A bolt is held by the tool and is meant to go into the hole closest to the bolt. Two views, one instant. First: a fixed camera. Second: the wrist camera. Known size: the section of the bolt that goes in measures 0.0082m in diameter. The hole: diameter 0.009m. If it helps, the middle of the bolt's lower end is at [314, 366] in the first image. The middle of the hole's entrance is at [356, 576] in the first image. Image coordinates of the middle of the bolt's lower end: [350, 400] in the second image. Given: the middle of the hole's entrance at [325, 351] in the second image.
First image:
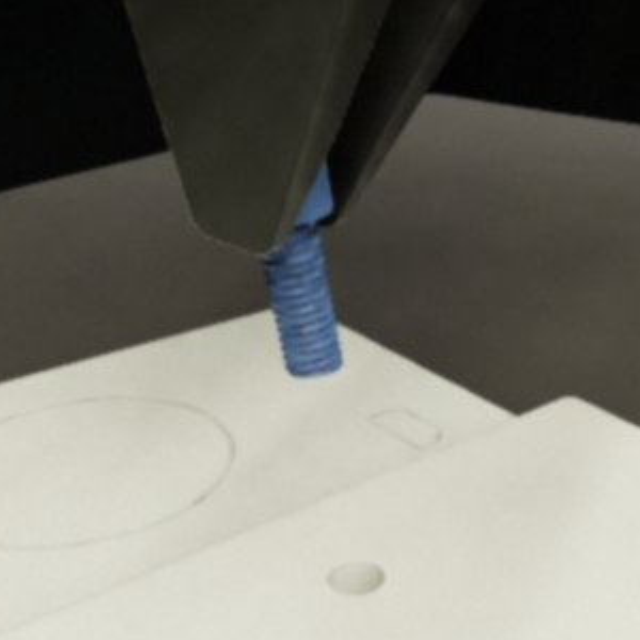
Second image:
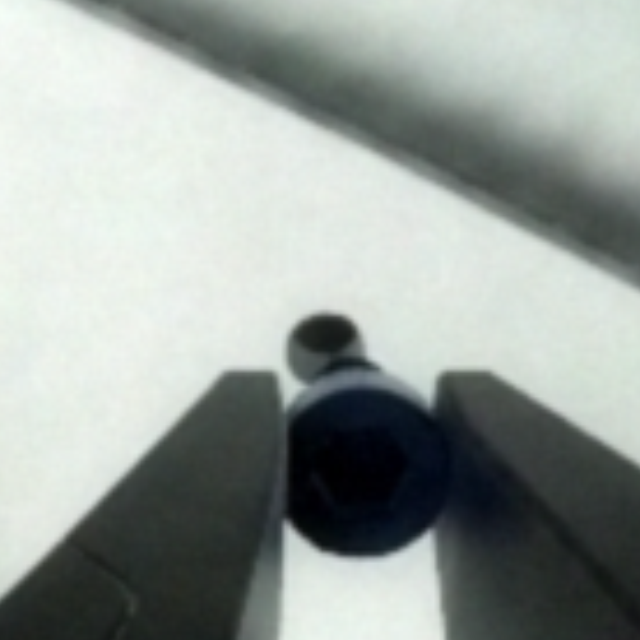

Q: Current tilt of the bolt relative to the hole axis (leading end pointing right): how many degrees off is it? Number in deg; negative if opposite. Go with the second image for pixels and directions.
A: -1
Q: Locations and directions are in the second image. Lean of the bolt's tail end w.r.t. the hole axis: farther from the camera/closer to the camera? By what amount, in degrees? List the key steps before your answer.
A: If it were straight, the bolt would be seen about 19° from end-on
It's seen about 11° from end-on
Its tail end leans 19 - 11 = 8° closer to the camera, so its leading end points farther from the camera
Answer: 8° closer
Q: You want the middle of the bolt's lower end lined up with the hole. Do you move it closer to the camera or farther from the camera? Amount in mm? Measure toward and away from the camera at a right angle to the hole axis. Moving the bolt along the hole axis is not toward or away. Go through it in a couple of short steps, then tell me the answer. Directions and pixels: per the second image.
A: The second image: leading end at [350, 400], hole at [325, 351]
The first image: leading end at [314, 366], hole at [356, 576]
Let g be the gap along the axis, d the offset away from the second image's camera, and s the offset to the right in the second image
s ≈ 2.1 mm
In the second image it looks 4.5 mm out along the axis: 0.29 g + 0.96 d - 0.02 s = 4.5
In the first image it looks 29.7 mm out along the axis: 0.79 g - 0.25 d + 0.56 s = 29.7
Solving: g = 34.3 mm, d = -5.6 mm
Answer: 5.6 mm farther
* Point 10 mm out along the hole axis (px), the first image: [353, 524]
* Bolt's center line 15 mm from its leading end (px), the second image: [356, 435]
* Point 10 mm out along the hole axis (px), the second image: [327, 378]
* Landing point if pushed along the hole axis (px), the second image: [341, 302]
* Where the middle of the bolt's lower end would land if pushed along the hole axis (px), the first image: [329, 562]
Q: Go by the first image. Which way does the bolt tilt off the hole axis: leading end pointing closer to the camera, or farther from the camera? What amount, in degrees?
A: 4° closer
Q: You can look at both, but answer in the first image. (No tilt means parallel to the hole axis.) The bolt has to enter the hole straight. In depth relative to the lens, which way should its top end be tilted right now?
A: Toward the lens
